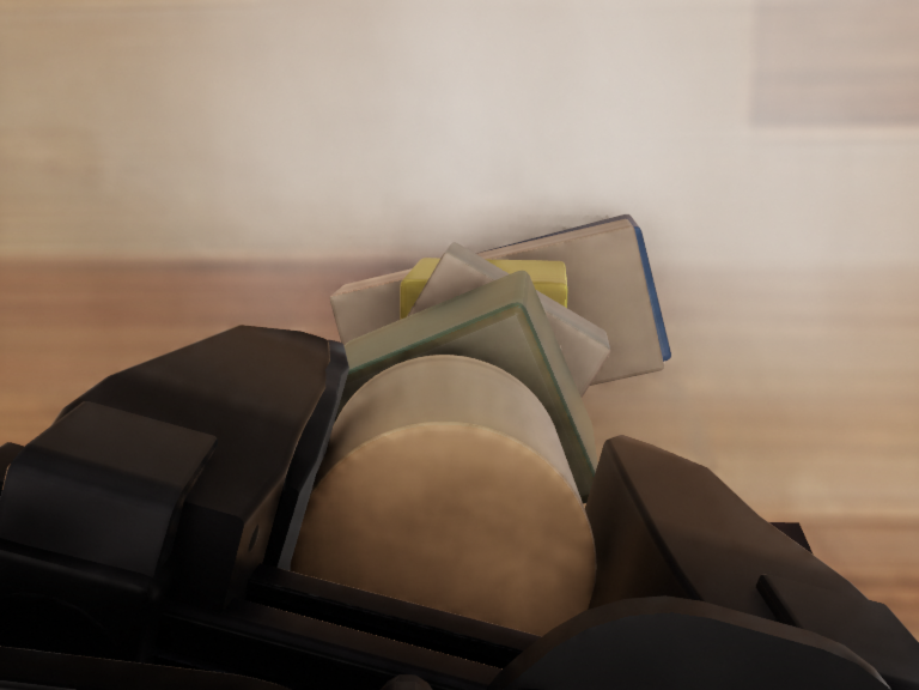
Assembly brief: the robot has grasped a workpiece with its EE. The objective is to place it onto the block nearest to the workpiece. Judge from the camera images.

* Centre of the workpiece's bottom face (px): [444, 470]
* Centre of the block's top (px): [452, 445]
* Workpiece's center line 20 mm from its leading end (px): [443, 530]
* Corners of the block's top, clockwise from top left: [298, 391], [521, 300], [605, 499], [386, 581]
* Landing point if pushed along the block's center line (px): [450, 448]
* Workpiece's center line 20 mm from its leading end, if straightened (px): [425, 533]
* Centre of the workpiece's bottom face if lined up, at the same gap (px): [445, 467]

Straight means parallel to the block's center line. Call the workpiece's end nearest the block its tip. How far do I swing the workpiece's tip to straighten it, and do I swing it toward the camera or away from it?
2°, toward the camera

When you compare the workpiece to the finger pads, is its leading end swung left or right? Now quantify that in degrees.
0 degrees

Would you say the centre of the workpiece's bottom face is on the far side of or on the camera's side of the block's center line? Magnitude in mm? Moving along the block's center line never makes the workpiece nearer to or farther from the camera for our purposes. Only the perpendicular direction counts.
0 mm

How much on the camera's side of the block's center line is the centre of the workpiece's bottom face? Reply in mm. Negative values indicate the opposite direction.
0

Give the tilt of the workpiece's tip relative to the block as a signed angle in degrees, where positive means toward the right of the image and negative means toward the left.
-5°

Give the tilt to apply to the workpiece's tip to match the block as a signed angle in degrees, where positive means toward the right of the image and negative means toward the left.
+5°
